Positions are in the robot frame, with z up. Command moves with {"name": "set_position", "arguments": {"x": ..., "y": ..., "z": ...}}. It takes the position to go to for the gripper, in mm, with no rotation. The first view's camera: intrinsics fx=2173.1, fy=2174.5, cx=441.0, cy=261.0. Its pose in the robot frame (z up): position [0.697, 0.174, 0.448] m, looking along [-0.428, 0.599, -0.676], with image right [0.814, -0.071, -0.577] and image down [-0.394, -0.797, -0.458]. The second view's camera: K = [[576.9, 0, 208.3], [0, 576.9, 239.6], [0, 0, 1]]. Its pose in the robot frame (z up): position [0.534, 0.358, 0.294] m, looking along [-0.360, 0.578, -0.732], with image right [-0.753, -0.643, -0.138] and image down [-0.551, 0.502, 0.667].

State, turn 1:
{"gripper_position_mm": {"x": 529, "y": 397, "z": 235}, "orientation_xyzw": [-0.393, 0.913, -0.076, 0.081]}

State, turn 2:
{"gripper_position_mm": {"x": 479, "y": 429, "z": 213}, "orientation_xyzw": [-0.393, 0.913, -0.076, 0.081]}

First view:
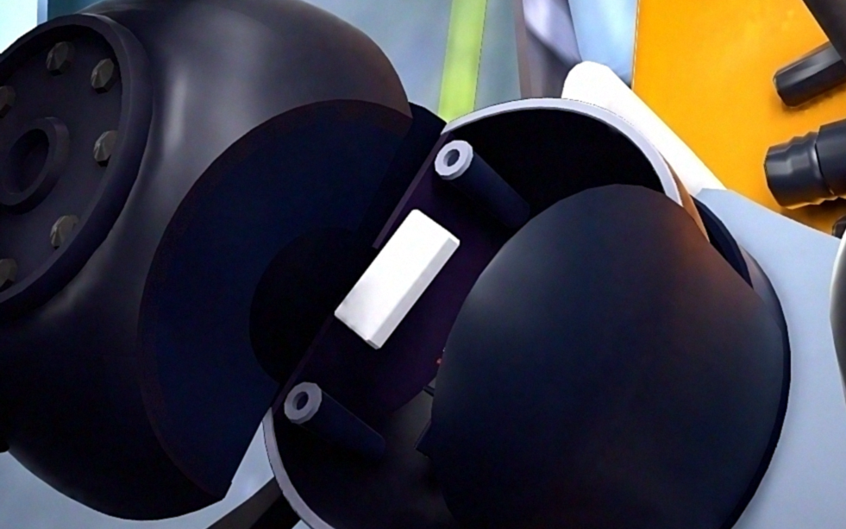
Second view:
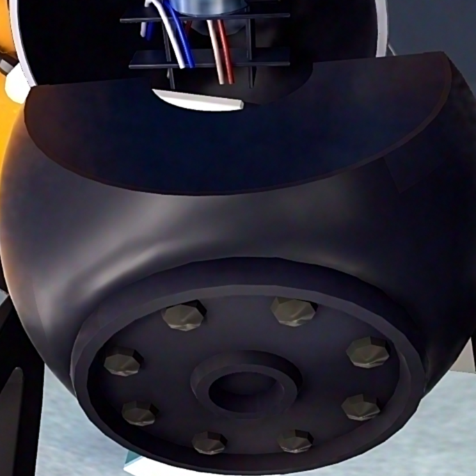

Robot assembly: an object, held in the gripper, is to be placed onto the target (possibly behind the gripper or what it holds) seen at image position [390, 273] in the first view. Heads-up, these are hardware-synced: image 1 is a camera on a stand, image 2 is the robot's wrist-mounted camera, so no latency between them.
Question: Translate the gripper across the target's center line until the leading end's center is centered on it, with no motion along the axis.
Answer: {"name": "set_position", "arguments": {"x": 491, "y": 443, "z": 213}}
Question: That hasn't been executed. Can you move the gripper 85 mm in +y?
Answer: {"name": "set_position", "arguments": {"x": 479, "y": 514, "z": 213}}
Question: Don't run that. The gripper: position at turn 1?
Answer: {"x": 529, "y": 397, "z": 235}
